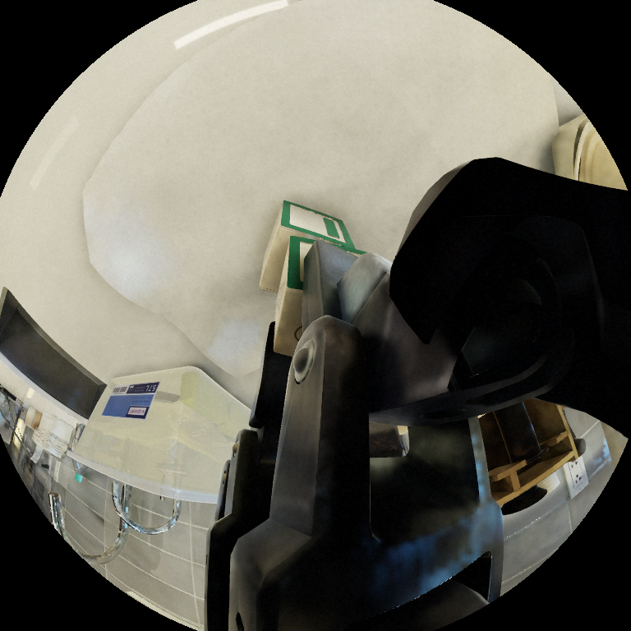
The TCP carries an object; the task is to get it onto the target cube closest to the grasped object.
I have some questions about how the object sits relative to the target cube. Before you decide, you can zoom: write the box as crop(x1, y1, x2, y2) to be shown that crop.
crop(190, 180, 390, 380)
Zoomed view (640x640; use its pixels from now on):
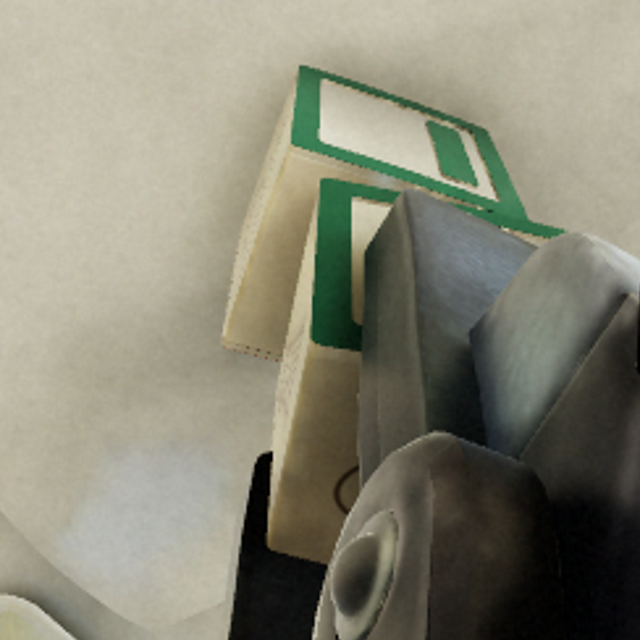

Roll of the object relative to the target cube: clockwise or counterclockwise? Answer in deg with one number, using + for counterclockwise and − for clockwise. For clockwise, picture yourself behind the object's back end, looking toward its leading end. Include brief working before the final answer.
Across its leading end, its midline runs from (296, 289) to (531, 332)
Matched to the target cube, that would run from (300, 274) to (524, 344)
So it's rolled about 8° counterclockwise
Answer: 8

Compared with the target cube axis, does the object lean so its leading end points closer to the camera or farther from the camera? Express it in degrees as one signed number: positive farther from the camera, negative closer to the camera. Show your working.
If it were straight, the object would be seen about 37° from end-on
It's seen about 35° from end-on
Its back end leans 37 - 35 = 2° closer to the camera, so its leading end points farther from the camera
Answer: 2

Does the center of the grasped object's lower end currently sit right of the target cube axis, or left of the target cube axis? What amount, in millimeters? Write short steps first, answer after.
Leading end at (418, 310), target cube at (368, 287)
Gap along the axis ≈ 2.8 mm
Pushed straight on, it lands at (415, 296)
Its miss has a component of 45.4 px right
Scale that way ≈ 8.2 px/mm
Offset = 45.4 / 8.2 = 5.5 mm
Answer: 5.5 mm right

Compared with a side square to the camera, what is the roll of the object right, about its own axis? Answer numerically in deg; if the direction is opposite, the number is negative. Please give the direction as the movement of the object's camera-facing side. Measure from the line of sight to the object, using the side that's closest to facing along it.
22

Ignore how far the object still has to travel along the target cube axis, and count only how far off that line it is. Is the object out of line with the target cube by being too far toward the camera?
No

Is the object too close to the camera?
No.
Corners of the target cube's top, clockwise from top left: (289, 143), (532, 225), (429, 400), (219, 347)
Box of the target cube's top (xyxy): [219, 143, 532, 400]
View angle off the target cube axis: 35°
